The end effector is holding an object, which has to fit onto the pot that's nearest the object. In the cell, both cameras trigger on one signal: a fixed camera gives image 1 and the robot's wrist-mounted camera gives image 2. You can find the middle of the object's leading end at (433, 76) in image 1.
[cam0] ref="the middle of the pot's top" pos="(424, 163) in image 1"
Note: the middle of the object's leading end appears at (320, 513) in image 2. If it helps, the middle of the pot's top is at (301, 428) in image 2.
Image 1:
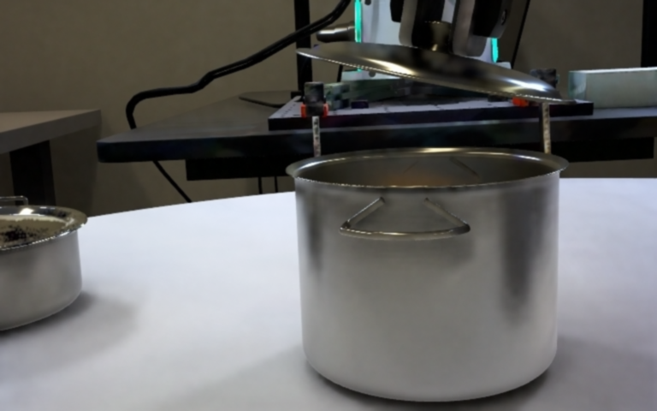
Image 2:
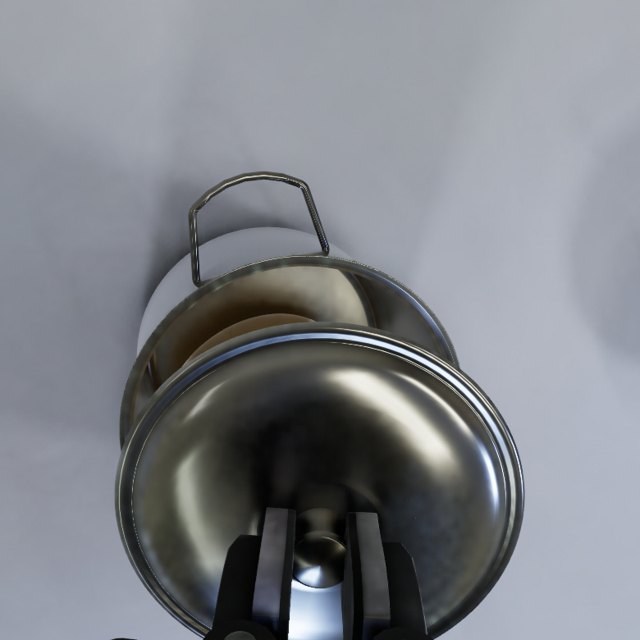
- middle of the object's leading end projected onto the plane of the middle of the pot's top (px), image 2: (298, 458)

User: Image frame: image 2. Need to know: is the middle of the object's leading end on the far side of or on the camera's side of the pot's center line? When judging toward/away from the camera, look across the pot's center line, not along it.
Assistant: far side

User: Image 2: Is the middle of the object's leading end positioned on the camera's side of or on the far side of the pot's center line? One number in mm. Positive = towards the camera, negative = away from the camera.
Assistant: -8.1

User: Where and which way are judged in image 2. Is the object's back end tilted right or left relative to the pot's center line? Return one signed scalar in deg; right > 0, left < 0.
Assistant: -12

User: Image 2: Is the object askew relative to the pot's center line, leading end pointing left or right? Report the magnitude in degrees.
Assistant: 12 deg right
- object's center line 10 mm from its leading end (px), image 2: (320, 539)
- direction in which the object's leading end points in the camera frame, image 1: [-0.17, 0.96, 0.23]
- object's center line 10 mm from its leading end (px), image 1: (439, 47)
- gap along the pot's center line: 28.8 mm

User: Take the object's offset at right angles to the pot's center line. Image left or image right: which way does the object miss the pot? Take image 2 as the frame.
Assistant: Image left

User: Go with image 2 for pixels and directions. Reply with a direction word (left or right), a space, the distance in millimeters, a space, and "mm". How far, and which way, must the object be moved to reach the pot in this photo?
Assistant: right 3.9 mm
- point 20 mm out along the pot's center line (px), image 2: (316, 462)
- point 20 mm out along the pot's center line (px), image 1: (423, 104)
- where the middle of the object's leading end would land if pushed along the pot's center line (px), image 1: (434, 159)
